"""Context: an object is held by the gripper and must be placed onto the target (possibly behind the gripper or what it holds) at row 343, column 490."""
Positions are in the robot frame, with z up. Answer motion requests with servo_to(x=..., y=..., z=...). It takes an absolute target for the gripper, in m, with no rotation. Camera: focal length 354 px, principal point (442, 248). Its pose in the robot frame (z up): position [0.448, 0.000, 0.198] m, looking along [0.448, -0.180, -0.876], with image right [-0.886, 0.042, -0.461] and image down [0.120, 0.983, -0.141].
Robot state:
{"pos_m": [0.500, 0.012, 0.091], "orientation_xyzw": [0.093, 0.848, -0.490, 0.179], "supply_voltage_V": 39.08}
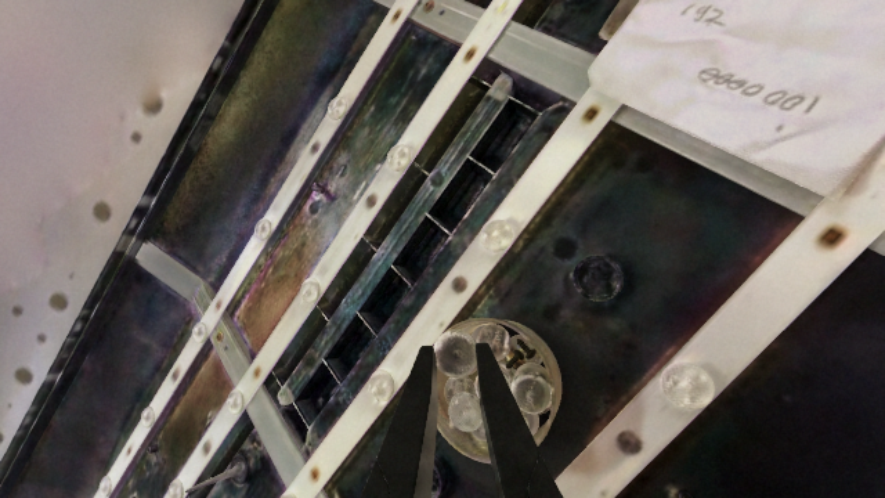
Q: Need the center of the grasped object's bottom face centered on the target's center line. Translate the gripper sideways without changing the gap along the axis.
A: servo_to(x=0.500, y=0.012, z=0.091)

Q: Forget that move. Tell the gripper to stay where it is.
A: servo_to(x=0.500, y=0.012, z=0.091)
